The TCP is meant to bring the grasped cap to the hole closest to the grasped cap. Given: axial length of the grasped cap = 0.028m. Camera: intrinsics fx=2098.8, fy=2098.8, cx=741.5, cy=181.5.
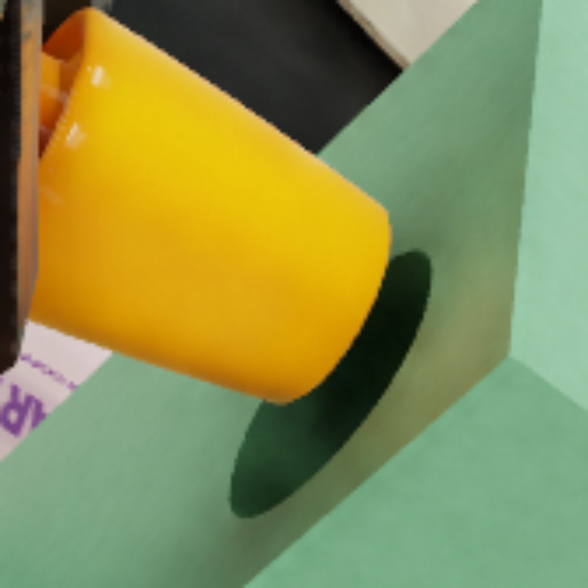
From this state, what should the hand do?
Tilt the grasped cap's rear end 8° toward the top of the picture and 4° to the far side, pivoting on its leading end. Shift the grasped cap 4 mm toward the bottom of the picture. Then guide it straight in.
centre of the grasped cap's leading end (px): [329, 304]
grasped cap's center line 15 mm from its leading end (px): [132, 202]
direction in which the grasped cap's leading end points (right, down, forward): [0.74, 0.46, 0.48]
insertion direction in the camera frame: [0.70, 0.59, 0.40]
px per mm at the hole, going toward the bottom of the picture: 15.0
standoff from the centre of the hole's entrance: 3 mm
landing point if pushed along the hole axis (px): [369, 333]
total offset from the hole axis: 4 mm
